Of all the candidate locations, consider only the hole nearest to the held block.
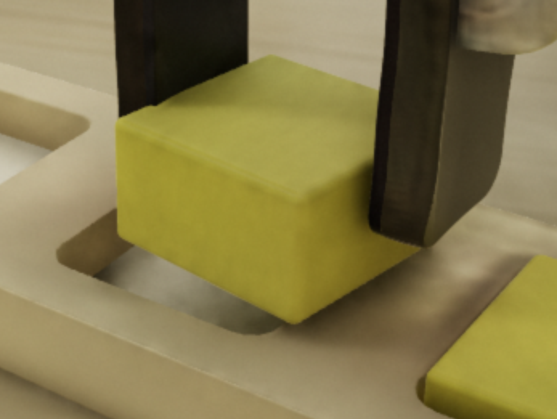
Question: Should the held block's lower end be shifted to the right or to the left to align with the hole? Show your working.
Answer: Leading end at [279, 237], hole at [225, 235]
Gap along the axis ≈ 1.4 mm
Pushed straight in, it lands at [279, 247]
Its miss has a component of 53.5 px to the right
Scale that way ≈ 7.63 px/mm
Offset = 53.5 / 7.63 = 7.0 mm
Final answer: left
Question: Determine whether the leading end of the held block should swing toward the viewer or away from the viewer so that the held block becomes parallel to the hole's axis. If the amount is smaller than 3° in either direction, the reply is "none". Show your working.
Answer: If it were straight, the held block would be seen about 59° from end-on
It's seen about 60° from end-on
Its back end leans 60 - 59 = 1° away from the viewer, so its leading end points toward the viewer
Final answer: none
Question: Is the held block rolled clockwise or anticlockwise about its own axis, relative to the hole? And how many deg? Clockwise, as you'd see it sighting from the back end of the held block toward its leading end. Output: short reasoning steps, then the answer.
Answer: Across its leading end, its midline runs from [194, 198] to [375, 281]
Matched to the hole, that would run from [182, 205] to [386, 273]
So it's rolled about 10° clockwise
Final answer: clockwise, 10°
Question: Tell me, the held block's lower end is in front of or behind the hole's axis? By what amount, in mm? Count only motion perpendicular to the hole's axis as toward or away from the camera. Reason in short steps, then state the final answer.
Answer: Leading end at [279, 237], hole at [225, 235]
Gap along the axis ≈ 1.4 mm
Pushed straight in, it lands at [279, 247]
Its miss has a component of 10.4 px toward the viewer
Scale that way ≈ 3.94 px/mm
Offset = 10.4 / 3.94 = 2.6 mm
Final answer: in front, 2.6 mm
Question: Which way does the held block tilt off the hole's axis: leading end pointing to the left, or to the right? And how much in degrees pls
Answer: 0°
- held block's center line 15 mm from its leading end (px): [282, 134]
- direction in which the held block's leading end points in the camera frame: [0.05, 0.89, 0.46]
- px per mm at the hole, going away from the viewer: 3.9
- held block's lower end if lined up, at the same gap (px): [225, 225]
